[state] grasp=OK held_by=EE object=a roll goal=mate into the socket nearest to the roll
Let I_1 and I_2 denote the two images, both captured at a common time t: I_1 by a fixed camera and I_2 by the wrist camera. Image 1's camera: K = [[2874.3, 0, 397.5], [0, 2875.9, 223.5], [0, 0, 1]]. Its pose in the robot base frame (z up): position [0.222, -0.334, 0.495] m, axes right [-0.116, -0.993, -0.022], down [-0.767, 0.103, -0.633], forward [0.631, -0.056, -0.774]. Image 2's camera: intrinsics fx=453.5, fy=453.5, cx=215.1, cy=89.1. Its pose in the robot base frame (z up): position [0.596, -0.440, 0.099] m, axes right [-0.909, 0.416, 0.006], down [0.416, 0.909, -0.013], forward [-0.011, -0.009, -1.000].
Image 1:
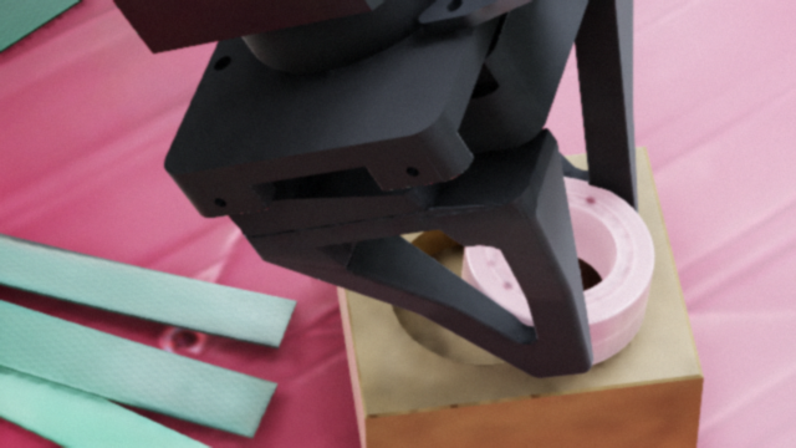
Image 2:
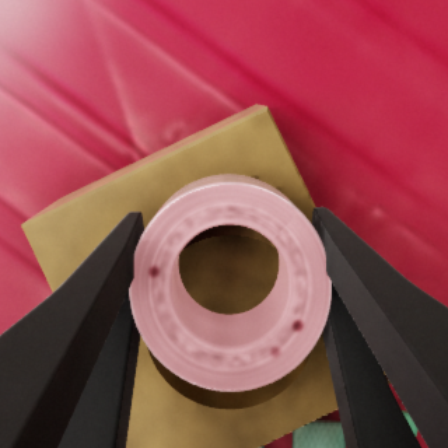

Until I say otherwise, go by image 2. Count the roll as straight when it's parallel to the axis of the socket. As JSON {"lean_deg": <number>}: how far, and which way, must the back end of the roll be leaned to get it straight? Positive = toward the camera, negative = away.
{"lean_deg": -4}
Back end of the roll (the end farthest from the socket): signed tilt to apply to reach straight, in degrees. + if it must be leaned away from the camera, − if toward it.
4°
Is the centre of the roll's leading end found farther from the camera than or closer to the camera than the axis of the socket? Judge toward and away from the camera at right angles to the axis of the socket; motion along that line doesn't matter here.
Closer
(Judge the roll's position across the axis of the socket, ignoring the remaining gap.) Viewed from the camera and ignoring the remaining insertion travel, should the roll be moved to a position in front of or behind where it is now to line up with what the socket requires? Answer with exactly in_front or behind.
behind
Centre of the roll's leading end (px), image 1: (553, 294)
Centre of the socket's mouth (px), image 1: (484, 288)
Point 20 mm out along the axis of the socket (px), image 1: (484, 231)
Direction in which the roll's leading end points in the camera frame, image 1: [-0.05, 0.63, 0.78]
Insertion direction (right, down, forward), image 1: [0.02, 0.63, 0.77]
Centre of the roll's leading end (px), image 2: (228, 261)
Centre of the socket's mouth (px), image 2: (230, 322)
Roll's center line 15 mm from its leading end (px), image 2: (230, 282)
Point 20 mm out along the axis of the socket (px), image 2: (234, 371)
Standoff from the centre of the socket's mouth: 3 mm
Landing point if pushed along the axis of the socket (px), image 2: (228, 257)
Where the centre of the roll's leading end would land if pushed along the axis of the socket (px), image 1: (552, 302)
